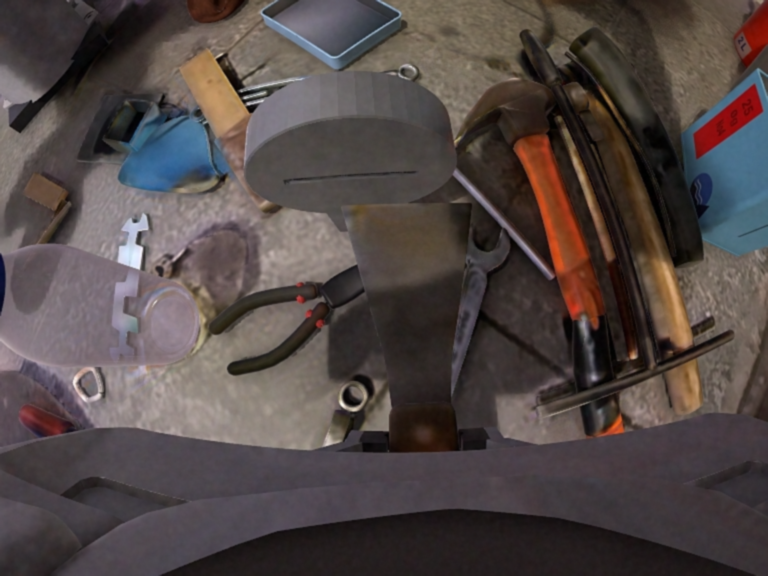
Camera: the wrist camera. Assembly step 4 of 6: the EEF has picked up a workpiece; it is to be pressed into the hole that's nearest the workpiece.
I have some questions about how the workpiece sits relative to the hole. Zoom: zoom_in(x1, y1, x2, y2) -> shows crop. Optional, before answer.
zoom_in(180, 60, 610, 490)
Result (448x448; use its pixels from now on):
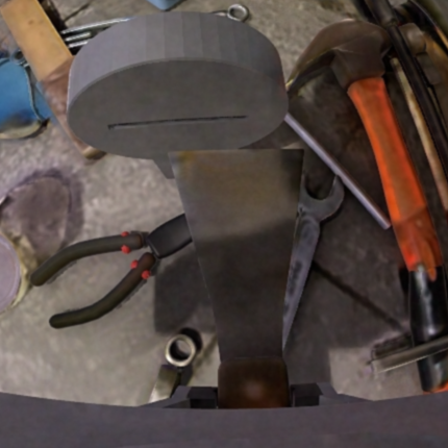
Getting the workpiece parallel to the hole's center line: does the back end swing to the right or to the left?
right
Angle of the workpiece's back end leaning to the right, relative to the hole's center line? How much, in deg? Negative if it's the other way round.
-2
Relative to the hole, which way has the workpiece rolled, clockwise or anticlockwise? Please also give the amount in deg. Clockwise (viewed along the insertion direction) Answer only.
3° anticlockwise
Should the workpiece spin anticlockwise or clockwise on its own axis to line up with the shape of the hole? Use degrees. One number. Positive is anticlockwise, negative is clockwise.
-3
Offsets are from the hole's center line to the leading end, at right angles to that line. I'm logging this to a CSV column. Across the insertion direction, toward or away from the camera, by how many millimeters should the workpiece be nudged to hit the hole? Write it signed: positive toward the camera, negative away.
-1.8
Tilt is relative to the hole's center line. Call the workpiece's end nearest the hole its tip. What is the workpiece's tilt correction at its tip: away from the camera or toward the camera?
The tip needs 16° toward the camera.
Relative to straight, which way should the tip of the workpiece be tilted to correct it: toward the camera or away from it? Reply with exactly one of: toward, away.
toward
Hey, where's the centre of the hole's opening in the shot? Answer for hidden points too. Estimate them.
[178, 121]
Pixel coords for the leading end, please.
[236, 149]
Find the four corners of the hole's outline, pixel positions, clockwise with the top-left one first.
[107, 124], [248, 115], [247, 121], [109, 129]
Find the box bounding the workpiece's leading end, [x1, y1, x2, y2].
[168, 148, 303, 152]
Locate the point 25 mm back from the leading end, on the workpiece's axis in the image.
[240, 196]
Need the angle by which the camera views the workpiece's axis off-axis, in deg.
53
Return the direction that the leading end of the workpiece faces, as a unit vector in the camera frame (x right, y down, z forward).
[-0.04, -0.91, 0.42]
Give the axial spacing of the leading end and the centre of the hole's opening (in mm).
17.5
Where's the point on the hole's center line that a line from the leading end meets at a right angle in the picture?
[180, 155]
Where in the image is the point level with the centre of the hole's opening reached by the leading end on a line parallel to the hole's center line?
[233, 115]
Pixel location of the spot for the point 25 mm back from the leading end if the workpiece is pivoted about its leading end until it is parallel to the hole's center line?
[242, 202]
